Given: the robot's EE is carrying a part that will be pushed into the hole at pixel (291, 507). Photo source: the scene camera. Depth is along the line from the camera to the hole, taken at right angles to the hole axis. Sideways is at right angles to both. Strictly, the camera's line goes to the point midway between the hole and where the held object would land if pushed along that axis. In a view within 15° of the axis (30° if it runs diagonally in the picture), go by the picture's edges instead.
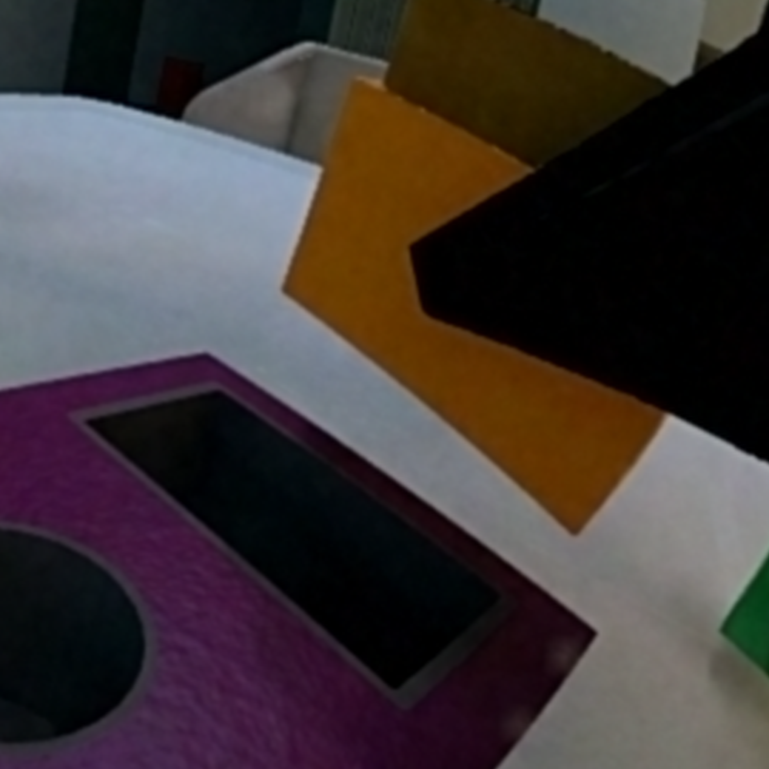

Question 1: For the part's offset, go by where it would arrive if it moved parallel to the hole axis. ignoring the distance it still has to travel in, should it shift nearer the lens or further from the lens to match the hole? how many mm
nearer the lens, 24.7 mm
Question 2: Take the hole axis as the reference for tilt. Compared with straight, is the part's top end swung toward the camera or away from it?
The top end is swung toward the camera.
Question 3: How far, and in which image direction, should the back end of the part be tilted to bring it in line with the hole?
5.5° to the left
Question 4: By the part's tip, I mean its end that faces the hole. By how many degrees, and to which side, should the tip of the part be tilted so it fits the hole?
5.5° to the right
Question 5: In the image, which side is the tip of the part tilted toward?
Left
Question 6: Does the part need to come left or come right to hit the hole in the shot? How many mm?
Left, 17.6 mm
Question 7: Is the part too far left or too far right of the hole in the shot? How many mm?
Right, 17.6 mm
